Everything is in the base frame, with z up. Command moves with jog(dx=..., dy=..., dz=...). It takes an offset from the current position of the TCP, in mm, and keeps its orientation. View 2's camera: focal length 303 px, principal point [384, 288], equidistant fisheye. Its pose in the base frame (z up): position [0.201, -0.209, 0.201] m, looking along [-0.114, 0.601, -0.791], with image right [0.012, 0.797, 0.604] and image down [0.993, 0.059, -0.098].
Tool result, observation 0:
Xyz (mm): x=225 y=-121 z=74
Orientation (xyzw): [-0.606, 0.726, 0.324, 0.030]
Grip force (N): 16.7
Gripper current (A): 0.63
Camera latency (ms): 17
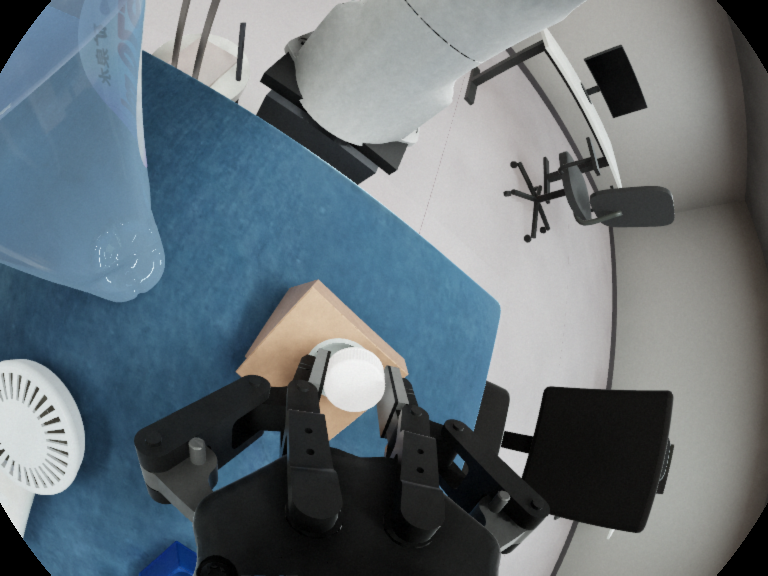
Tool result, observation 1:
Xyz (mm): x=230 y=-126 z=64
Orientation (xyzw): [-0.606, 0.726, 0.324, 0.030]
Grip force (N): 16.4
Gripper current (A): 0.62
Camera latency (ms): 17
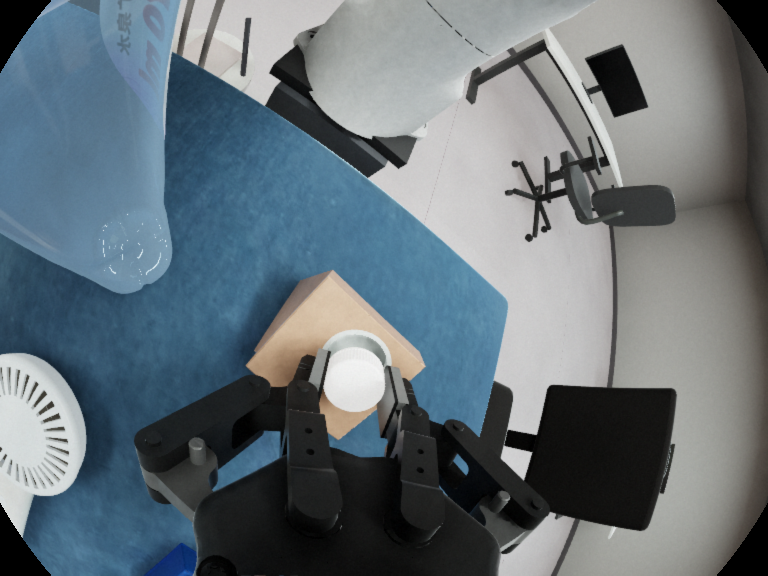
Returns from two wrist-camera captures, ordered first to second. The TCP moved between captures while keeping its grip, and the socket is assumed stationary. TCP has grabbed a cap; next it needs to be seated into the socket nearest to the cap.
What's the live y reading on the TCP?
-126 mm

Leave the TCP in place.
jog(dx=0, dy=0, dz=0)

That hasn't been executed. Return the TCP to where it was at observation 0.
jog(dx=-5, dy=5, dz=10)
